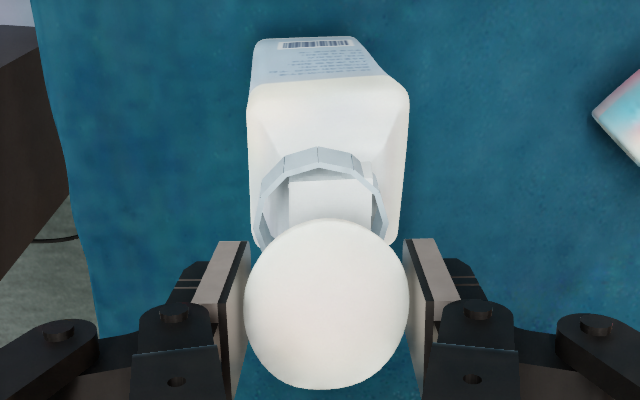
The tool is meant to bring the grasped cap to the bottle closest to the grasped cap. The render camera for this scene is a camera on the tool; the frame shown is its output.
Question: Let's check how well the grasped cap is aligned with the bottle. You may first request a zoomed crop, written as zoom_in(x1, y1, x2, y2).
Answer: zoom_in(230, 90, 540, 400)
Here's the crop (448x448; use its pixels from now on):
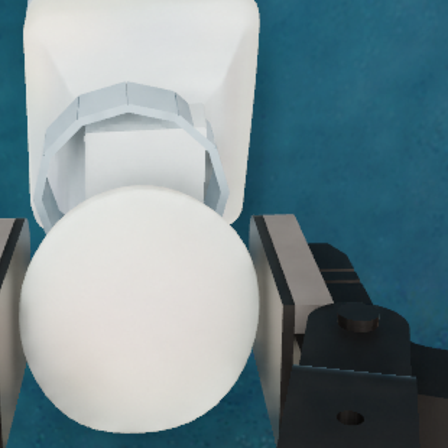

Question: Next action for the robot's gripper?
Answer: Tilt the grasped cap's tail end 22° to the far side, pivoting on its leading end. Move the grasped cap 1.36 cm to the near side. Then guide it straight on.

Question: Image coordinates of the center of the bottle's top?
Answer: (132, 195)

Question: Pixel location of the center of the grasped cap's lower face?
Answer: (138, 300)

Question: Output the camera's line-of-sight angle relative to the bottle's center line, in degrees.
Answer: 25°

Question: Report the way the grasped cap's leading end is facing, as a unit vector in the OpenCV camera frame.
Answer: [0.00, -0.03, 1.00]

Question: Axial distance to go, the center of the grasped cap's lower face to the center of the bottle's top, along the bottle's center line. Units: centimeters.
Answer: 1.08 cm

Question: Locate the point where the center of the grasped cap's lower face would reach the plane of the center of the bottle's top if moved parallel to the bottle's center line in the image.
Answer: (136, 267)

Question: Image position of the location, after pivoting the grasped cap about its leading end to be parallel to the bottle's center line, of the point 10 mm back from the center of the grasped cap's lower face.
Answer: (140, 335)
